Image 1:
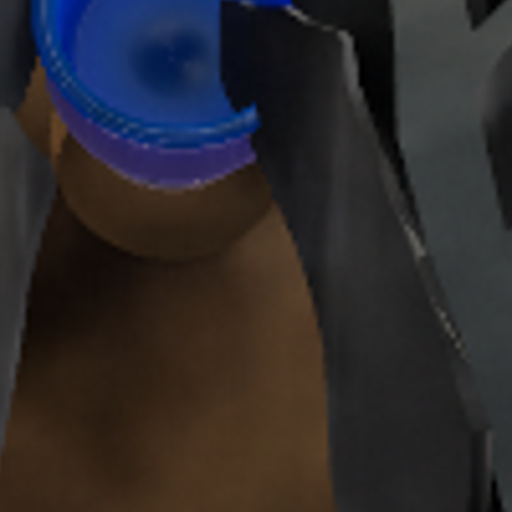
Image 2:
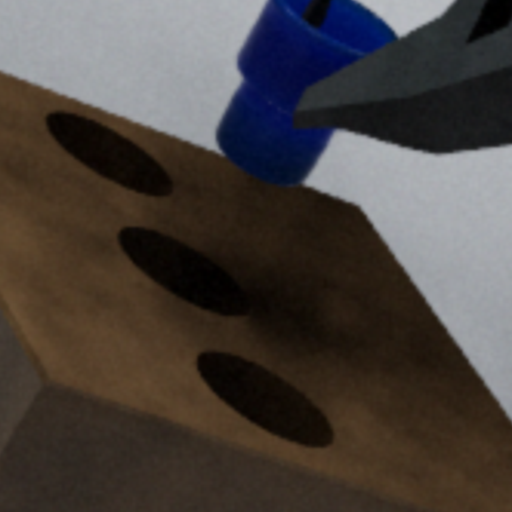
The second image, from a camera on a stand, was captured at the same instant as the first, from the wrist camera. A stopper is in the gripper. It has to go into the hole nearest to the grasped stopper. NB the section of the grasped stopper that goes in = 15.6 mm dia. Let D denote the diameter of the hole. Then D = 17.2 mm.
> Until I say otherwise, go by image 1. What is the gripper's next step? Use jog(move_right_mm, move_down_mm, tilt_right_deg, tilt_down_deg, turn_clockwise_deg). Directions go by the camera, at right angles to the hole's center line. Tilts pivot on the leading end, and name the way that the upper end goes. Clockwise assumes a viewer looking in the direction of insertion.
jog(0.1, -1.0, -1, 5, 0)

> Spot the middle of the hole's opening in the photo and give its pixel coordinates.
[170, 142]

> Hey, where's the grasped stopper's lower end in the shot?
[171, 110]

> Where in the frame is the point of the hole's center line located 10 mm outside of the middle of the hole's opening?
[172, 113]

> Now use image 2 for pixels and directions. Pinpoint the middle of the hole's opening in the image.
[184, 271]

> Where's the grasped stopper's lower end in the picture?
[256, 161]

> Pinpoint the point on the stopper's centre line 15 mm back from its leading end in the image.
[318, 52]

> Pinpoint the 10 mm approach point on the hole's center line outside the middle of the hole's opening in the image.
[228, 199]

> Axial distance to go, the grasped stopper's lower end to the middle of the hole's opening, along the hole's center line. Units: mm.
15 mm

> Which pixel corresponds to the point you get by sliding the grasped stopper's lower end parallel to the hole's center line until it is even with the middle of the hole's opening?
[188, 271]

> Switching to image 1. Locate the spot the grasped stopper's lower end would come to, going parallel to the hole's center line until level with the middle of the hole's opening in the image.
[169, 156]

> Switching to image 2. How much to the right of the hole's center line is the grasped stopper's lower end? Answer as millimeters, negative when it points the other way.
0

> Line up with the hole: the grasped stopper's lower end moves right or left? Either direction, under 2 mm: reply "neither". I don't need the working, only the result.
neither

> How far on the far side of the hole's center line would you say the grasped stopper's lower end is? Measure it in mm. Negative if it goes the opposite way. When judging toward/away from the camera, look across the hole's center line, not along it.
1

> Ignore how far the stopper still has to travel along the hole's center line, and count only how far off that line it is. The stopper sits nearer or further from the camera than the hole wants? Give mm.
Further, 1 mm.

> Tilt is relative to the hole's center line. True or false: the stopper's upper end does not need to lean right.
false

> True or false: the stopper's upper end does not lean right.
true
